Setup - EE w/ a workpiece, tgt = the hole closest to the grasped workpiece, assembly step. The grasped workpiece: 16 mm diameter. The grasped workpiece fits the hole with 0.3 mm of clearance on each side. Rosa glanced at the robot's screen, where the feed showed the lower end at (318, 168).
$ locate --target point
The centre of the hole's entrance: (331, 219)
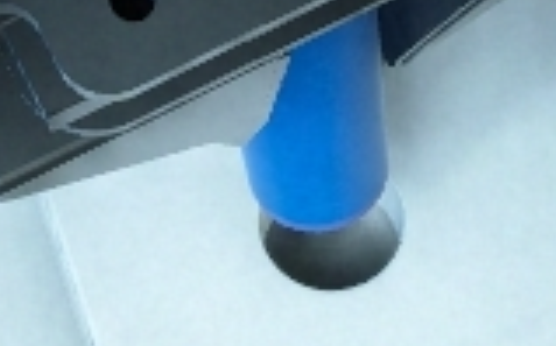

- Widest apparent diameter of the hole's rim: 144 px
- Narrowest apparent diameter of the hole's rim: 137 px
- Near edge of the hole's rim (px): (333, 290)
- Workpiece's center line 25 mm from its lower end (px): (301, 63)
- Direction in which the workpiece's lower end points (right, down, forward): [0.09, 0.34, 0.94]
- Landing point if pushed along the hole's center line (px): (318, 189)
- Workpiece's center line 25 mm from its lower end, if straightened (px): (315, 91)

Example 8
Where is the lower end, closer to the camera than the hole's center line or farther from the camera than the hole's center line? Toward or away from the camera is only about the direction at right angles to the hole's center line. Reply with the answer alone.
Farther

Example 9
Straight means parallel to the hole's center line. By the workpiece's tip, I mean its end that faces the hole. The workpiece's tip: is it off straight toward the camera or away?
Toward, by 7.1°.

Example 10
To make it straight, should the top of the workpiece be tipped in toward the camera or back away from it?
It should be tipped 7.1 degrees in toward the camera.

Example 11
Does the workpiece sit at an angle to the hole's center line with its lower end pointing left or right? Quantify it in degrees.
Right, 3.0°

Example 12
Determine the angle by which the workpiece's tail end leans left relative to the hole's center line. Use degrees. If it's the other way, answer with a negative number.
3.0

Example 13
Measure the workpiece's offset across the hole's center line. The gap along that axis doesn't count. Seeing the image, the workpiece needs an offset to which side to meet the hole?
The right

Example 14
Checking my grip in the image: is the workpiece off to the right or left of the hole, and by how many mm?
Left, 1.4 mm
